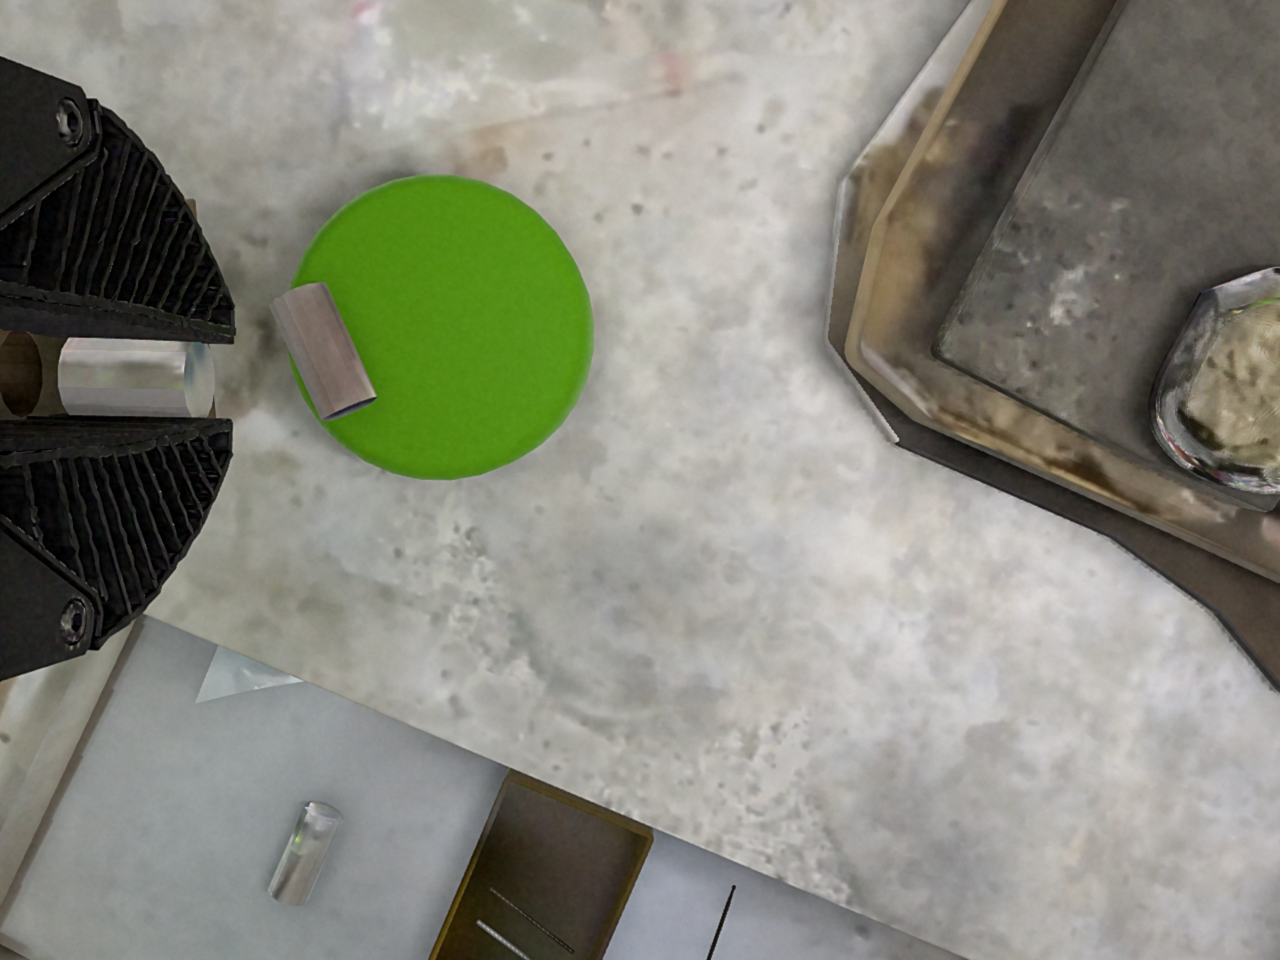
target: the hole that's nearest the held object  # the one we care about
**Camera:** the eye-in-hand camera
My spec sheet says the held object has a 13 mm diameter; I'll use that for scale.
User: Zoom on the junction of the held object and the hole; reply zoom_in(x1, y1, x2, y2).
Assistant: zoom_in(0, 230, 280, 510)
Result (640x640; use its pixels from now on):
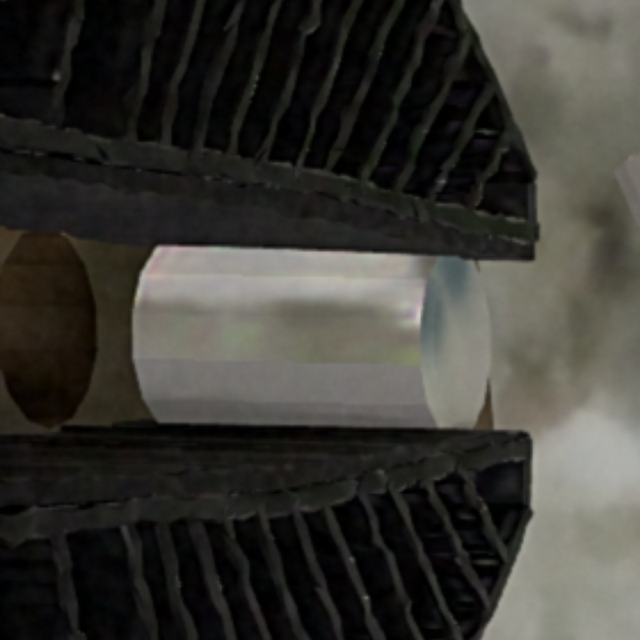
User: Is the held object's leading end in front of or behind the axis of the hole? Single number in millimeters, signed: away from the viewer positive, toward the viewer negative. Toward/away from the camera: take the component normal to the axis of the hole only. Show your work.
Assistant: Leading end at (173, 336), hole at (47, 327)
Gap along the axis ≈ 9.6 mm
Pushed straight in, it lands at (29, 334)
Its miss has a component of 18.3 px toward the viewer
Scale that way ≈ 7.74 px/mm
Offset = 18.3 / 7.74 = 2.4 mm
Answer: -2.4
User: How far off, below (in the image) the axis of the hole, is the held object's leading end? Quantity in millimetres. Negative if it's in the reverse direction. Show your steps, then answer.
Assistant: Leading end at (173, 336), hole at (47, 327)
Gap along the axis ≈ 9.6 mm
Pushed straight in, it lands at (29, 334)
Its miss has a component of 6.8 px toward the bottom of the picture
Scale that way ≈ 14.99 px/mm
Offset = 6.8 / 14.99 = 0.5 mm
Answer: 0.5
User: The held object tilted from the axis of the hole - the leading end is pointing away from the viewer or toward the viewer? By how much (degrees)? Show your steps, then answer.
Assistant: If it were straight, the held object would be seen about 65° from end-on
It's seen about 65° from end-on
Its back end leans 65 - 65 = 0°
Answer: 0 degrees
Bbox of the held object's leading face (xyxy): [126, 237, 216, 434]
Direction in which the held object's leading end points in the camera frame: [-1.00, -0.02, 0.01]
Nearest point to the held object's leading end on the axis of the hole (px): (189, 329)
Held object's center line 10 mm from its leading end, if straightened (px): (323, 338)
